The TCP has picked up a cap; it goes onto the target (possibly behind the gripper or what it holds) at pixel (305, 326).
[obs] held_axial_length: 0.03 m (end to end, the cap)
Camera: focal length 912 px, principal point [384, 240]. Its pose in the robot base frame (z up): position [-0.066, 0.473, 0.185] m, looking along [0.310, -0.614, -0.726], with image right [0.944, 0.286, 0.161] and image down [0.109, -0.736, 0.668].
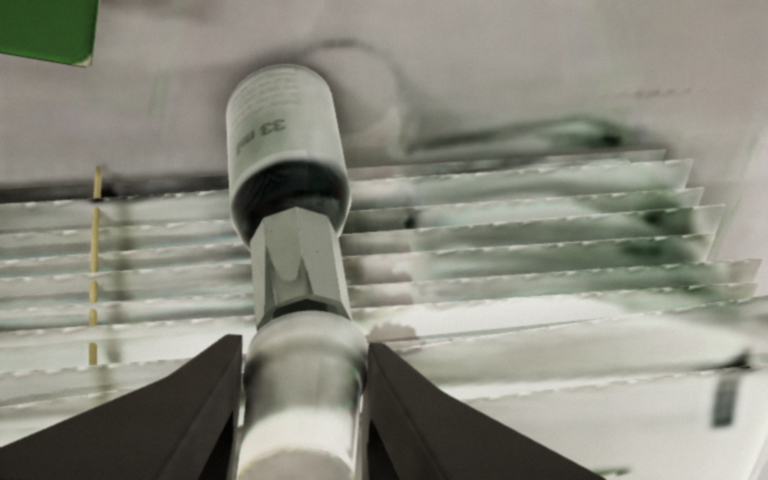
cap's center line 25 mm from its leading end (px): [297, 461]
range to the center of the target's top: 16.6 cm
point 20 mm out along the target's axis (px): [317, 416]
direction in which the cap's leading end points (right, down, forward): [0.00, -0.60, 0.80]
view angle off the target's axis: 48°
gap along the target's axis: 3.6 mm
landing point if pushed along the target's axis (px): [306, 336]
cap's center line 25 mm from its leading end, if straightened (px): [323, 469]
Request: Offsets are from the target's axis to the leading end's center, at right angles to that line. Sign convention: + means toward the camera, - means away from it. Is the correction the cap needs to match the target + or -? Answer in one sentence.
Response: The correction is +.
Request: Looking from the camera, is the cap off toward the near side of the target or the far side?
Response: Far side
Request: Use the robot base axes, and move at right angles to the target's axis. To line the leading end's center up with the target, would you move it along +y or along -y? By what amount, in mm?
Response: +y, 2.5 mm
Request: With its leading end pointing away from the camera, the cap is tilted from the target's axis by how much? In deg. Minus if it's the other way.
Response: +6
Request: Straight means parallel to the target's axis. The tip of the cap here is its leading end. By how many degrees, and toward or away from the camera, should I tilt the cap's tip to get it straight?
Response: 6 degrees, toward the camera.
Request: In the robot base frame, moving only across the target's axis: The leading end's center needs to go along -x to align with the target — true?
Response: yes
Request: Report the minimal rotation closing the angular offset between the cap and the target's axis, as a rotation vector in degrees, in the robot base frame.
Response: [3, 11, 0]
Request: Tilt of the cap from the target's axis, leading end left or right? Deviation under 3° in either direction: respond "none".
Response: right
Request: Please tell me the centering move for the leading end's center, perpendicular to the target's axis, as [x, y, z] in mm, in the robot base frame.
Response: [-0.8, 2.5, 0.0]
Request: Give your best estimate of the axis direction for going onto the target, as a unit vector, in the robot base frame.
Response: [0.00, 0.00, -1.00]
